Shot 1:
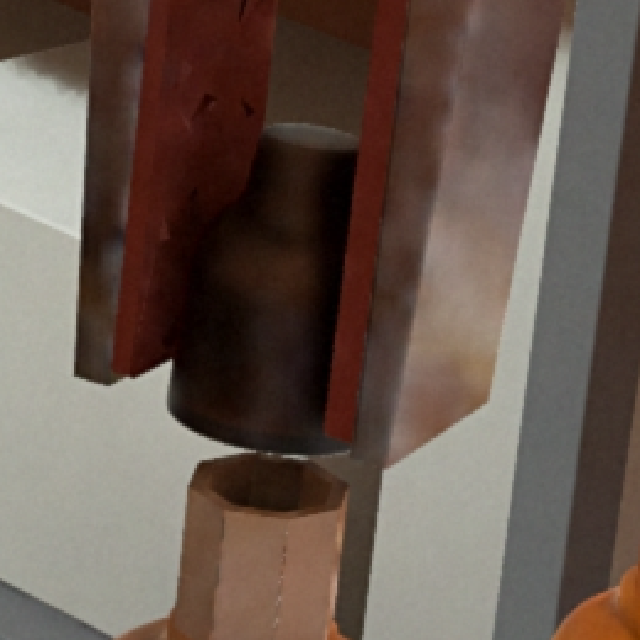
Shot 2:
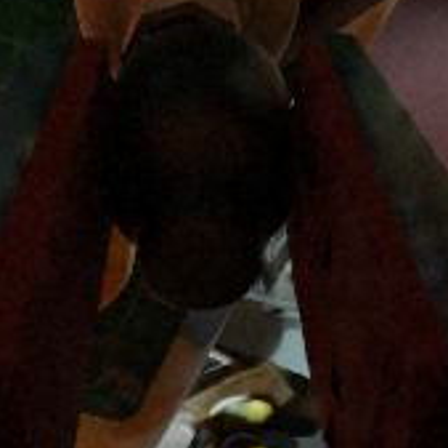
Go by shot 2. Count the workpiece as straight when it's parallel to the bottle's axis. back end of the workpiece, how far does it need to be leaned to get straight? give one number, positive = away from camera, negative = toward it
-6°
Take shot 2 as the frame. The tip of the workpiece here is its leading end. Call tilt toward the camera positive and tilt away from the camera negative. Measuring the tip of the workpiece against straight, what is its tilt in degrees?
+6°
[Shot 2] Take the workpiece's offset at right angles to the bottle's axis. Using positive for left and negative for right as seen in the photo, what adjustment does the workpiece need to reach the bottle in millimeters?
+1.7 mm
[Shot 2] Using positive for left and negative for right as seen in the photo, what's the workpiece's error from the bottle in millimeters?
-1.7 mm
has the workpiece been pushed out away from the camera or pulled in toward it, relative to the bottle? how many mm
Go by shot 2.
pushed out away from the camera, 2.6 mm
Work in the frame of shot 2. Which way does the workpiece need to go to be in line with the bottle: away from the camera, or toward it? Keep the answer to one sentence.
It needs to go toward the camera.
